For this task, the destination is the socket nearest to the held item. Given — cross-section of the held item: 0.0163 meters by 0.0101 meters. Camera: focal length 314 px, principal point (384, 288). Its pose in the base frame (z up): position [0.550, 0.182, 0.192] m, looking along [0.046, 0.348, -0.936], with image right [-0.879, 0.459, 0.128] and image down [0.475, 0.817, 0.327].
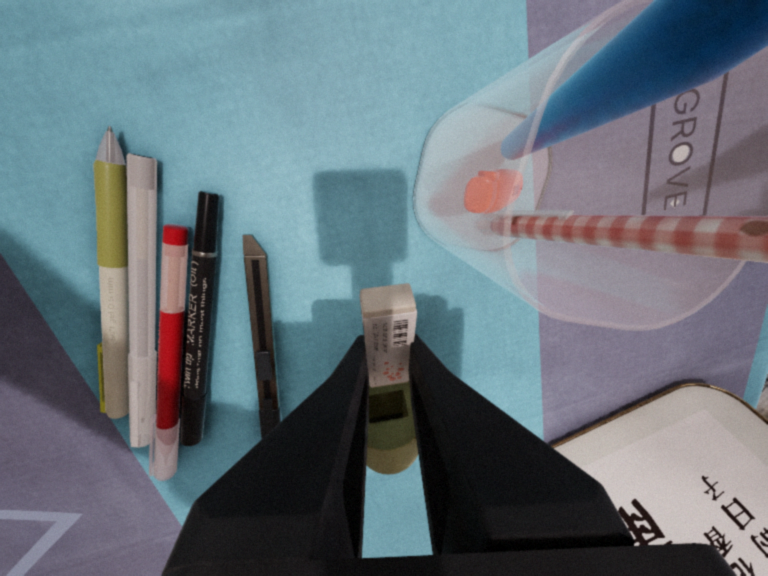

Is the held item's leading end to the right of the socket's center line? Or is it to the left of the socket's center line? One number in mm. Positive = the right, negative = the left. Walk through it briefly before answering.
Leading end at (387, 375), socket at (386, 406)
Gap along the axis ≈ 26.8 mm
Pushed straight in, it lands at (389, 400)
Its miss has a component of 3.8 px to the right
Scale that way ≈ 2.09 px/mm
Offset = 3.8 / 2.09 = 1.8 mm
Answer: +1.8
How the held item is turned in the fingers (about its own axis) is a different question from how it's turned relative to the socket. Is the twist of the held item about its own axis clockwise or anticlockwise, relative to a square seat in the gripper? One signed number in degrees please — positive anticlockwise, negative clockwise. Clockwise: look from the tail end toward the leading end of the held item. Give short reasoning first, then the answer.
Across its leading end, its midline runs from (369, 377) to (406, 372)
Square in the fingers, that would run from (369, 375) to (406, 374)
So it's rolled about 7° anticlockwise
Answer: +7
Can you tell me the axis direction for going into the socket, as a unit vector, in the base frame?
[0.32, 0.82, -0.48]
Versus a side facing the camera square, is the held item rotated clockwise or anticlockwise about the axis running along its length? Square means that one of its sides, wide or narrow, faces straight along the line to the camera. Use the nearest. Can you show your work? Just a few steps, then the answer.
Across its leading end, its midline runs from (369, 377) to (406, 372)
Square to the camera, that would run from (369, 375) to (406, 374)
So it's rolled about 9° anticlockwise
Answer: anticlockwise
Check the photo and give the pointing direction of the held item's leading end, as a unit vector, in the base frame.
[0.34, 0.81, -0.48]
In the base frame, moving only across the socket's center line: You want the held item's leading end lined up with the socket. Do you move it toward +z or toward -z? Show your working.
Move to the right ≈ -1.8 mm, along [-0.91, 0.41, 0.09]
Move away from the viewer ≈ -2.6 mm, along [-0.27, -0.41, -0.87]
z: -1.8 × 0.09 + -2.6 × -0.87 = 2.1 mm
Answer: +z
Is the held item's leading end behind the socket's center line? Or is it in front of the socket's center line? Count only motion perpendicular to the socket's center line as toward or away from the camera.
behind
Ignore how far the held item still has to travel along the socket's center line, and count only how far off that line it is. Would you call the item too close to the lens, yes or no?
No
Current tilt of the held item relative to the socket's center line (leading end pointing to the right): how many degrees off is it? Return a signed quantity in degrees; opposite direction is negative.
-1
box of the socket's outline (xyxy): [364, 389, 409, 424]
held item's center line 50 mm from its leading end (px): (387, 298)
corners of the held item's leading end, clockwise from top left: (368, 367), (404, 362), (408, 382), (370, 388)
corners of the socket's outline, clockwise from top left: (364, 396), (403, 389), (409, 416), (367, 424)
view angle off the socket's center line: 21°
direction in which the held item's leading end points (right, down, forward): [0.01, 0.66, 0.75]
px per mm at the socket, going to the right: 2.1
